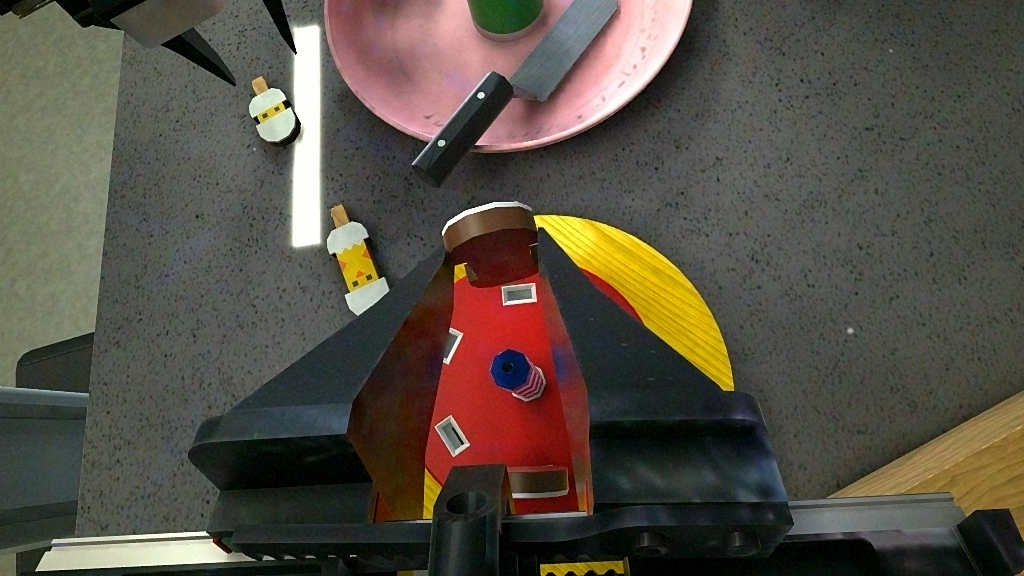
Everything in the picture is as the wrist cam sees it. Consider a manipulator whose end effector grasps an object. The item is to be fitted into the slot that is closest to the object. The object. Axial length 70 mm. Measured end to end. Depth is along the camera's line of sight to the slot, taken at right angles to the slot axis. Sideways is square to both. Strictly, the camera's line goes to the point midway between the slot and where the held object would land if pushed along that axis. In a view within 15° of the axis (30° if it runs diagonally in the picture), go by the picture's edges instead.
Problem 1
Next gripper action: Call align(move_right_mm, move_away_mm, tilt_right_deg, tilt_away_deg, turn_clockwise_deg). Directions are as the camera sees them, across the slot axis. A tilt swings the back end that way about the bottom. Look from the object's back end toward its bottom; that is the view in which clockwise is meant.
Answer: align(0.0, -0.4, 0, 2, 9)
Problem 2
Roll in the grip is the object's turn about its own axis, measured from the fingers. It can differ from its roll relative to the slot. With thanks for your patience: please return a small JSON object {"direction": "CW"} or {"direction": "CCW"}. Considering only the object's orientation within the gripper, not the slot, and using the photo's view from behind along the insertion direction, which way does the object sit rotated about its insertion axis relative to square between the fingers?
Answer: {"direction": "CCW"}
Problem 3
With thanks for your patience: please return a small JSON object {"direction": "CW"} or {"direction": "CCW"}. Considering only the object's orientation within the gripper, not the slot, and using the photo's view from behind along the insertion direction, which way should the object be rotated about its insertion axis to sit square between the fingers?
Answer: {"direction": "CW"}
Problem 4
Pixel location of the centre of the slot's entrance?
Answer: (519, 294)
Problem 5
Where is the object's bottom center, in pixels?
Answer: (513, 282)
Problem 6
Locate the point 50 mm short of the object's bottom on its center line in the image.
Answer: (494, 242)
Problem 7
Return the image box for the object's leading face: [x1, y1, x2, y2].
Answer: [503, 277, 523, 287]
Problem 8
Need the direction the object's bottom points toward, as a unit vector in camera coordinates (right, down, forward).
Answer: [0.11, 0.22, 0.97]
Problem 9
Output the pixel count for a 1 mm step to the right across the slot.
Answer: 2.4
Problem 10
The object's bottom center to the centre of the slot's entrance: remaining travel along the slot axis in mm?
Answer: 18 mm
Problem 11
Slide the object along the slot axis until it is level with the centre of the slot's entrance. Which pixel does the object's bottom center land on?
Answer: (518, 293)
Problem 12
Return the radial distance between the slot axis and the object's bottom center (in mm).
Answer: 0 mm
